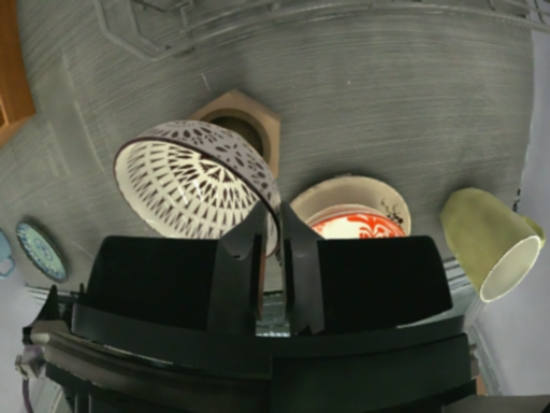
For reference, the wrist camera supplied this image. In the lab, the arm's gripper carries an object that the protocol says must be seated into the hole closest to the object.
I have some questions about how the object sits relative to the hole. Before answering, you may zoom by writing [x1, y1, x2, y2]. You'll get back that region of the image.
[150, 100, 300, 250]
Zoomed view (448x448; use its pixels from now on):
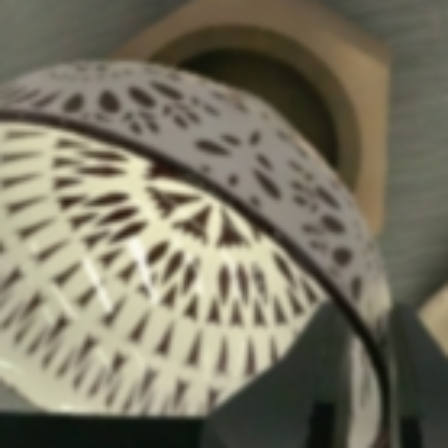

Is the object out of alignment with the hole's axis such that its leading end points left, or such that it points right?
right

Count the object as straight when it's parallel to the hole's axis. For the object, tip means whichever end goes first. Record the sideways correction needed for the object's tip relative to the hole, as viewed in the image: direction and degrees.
Left, 13°

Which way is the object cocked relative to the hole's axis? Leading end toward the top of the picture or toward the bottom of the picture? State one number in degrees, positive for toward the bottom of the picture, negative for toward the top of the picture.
-19

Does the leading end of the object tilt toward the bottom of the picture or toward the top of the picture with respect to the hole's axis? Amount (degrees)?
19 degrees up
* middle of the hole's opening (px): [235, 149]
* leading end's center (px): [225, 159]
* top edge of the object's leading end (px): [203, 79]
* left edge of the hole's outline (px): [137, 151]
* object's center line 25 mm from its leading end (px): [183, 226]
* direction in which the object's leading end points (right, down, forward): [0.26, -0.76, 0.60]
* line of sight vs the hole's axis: 22 degrees
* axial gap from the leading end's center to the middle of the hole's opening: 10.0 mm
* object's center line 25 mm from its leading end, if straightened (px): [201, 196]
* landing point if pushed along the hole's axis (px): [234, 146]
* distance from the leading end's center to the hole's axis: 0.7 mm
